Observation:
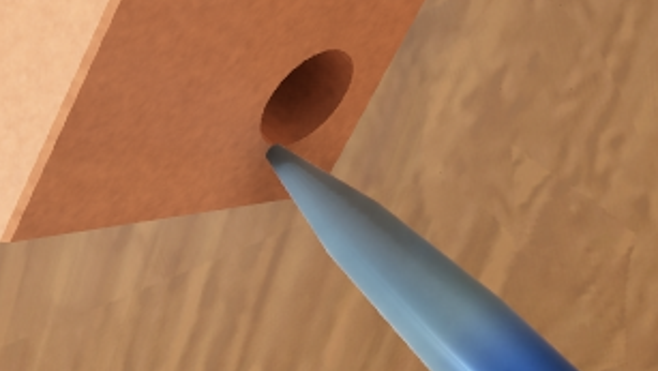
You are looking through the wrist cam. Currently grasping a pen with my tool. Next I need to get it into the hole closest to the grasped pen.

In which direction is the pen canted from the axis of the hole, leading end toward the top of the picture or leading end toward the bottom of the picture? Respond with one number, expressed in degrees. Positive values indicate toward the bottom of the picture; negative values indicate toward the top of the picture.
+0.7
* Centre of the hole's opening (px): (307, 98)
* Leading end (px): (273, 151)
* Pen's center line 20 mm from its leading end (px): (401, 274)
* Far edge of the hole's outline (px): (327, 119)
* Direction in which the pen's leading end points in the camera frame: [-0.65, -0.63, 0.42]
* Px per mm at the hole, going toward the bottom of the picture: 9.9
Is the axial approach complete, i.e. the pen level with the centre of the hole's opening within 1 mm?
Yes
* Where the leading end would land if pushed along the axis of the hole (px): (270, 148)
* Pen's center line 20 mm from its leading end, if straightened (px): (401, 277)
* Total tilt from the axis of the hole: 1.4 degrees
